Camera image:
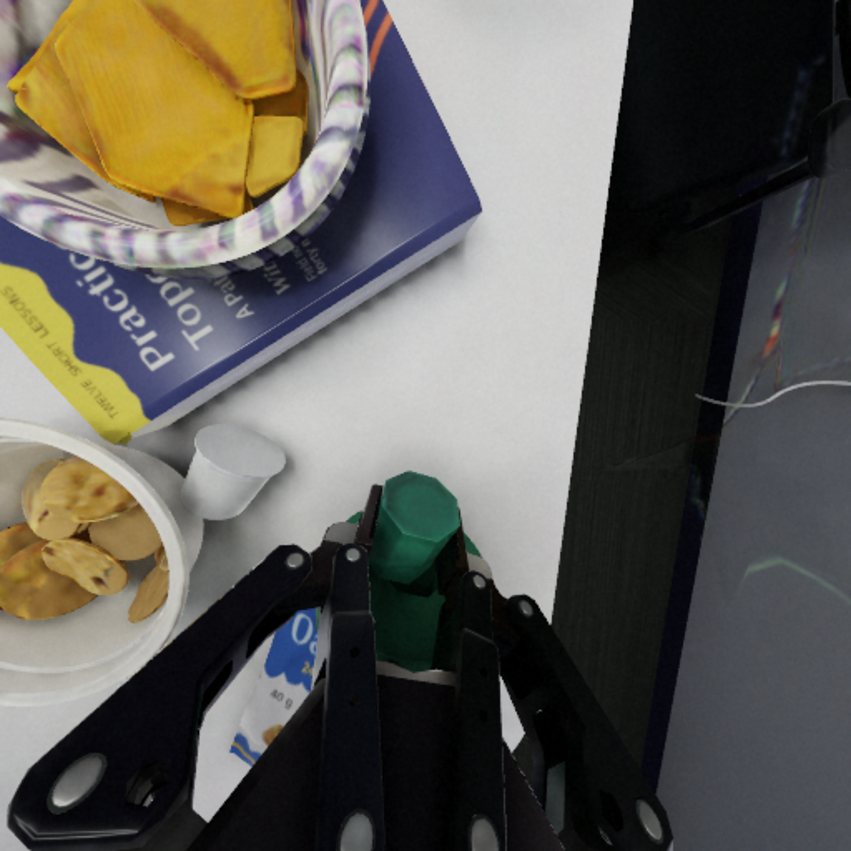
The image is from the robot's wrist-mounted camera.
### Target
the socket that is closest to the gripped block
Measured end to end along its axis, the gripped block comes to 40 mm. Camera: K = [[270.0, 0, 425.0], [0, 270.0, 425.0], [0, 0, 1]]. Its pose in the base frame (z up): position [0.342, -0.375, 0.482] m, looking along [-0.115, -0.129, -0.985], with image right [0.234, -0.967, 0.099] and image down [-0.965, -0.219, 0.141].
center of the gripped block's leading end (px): x=397, y=546
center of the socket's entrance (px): x=413, y=561
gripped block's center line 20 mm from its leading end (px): x=408, y=525
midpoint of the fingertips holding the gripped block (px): x=411, y=506
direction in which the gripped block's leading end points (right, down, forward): [-0.34, 0.78, 0.53]
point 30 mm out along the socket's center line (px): x=429, y=523
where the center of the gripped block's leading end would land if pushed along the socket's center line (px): x=393, y=559
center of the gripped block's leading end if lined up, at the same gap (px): x=418, y=549

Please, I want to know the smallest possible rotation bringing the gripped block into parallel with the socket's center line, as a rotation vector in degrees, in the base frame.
[0, 9, 3]

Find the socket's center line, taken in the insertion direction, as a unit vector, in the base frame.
[-0.95, 0.04, -0.30]

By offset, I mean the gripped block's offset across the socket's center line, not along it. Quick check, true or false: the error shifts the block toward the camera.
True

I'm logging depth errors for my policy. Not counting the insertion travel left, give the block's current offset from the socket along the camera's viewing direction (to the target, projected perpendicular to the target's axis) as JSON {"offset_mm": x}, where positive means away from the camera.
{"offset_mm": -4.1}

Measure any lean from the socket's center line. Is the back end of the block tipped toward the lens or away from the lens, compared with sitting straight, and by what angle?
Toward the lens, 8°

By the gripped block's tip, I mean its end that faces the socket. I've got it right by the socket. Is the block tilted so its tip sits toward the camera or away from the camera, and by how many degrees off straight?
Tip away from the camera, 8°

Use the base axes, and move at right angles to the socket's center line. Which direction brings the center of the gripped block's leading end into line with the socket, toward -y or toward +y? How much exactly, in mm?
11.9 mm -y

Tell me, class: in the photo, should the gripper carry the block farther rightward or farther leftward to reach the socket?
It should carry it farther rightward.

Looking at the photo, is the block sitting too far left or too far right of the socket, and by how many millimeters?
Too far left, 11.2 mm
